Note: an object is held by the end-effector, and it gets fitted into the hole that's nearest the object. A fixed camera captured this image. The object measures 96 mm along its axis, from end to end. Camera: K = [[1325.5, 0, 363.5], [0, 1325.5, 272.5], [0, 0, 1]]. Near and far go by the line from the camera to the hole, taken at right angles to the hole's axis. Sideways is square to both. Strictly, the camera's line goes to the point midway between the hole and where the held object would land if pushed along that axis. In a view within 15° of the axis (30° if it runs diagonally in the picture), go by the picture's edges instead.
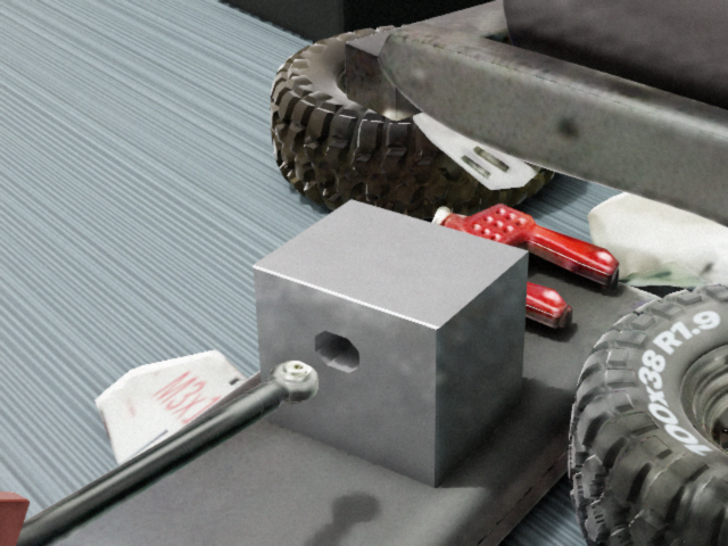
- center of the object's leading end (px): (308,373)

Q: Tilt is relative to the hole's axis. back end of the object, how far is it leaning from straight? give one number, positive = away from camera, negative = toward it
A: -6°

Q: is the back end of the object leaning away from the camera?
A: no

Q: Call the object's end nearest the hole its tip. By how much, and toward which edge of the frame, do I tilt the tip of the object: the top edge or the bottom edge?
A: 5° toward the top edge

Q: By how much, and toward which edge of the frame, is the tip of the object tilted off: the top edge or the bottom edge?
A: 5° toward the bottom edge

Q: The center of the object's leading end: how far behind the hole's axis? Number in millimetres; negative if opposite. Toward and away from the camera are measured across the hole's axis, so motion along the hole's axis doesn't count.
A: -7

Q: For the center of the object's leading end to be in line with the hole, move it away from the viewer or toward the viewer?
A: away
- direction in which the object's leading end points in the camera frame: [0.55, -0.30, 0.78]
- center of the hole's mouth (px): (336,351)
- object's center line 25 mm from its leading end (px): (227,422)
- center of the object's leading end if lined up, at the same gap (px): (291,388)
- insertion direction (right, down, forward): [0.56, -0.42, 0.71]
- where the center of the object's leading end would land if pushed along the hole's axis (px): (353,336)
